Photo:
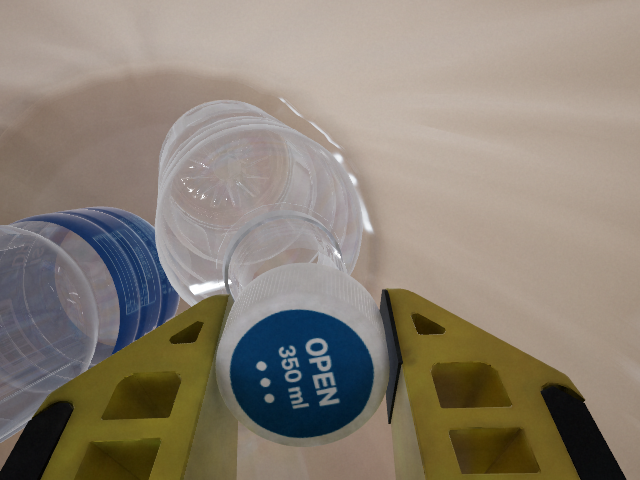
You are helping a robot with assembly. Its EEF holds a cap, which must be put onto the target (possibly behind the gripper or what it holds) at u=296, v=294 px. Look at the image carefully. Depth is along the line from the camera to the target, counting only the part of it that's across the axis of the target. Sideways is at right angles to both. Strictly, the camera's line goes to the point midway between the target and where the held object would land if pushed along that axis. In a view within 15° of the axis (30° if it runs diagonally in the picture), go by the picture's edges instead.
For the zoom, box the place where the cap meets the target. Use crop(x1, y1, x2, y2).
crop(200, 160, 470, 430)
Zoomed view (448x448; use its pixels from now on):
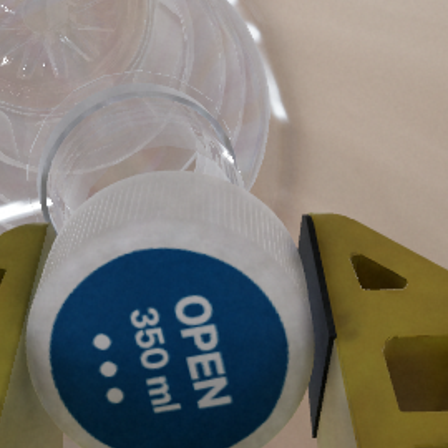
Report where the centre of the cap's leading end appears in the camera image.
(174, 292)
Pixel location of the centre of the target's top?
(160, 223)
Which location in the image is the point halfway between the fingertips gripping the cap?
(174, 233)
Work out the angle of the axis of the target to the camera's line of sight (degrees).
27
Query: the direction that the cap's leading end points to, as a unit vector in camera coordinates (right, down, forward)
[0.01, -0.29, 0.96]
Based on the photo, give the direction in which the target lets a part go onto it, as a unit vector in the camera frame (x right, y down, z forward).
[-0.25, -0.31, 0.92]
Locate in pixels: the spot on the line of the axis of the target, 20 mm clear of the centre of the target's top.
(197, 290)
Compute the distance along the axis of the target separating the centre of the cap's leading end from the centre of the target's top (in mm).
20
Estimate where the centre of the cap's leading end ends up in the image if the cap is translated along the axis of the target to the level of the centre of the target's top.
(140, 224)
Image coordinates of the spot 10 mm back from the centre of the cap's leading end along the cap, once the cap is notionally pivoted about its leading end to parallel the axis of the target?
(196, 335)
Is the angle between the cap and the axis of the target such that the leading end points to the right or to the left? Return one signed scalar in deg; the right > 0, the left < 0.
13
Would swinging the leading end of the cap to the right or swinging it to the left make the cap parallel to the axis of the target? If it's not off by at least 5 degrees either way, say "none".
left
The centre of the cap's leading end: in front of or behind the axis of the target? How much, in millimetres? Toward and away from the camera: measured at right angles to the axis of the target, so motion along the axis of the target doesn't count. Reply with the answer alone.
1 mm in front
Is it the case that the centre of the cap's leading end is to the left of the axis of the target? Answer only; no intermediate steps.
yes
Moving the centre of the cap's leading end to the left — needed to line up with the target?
no
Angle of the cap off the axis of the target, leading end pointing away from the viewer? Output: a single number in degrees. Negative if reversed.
8
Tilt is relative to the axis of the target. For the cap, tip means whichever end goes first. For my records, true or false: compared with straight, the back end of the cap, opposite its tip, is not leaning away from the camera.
True
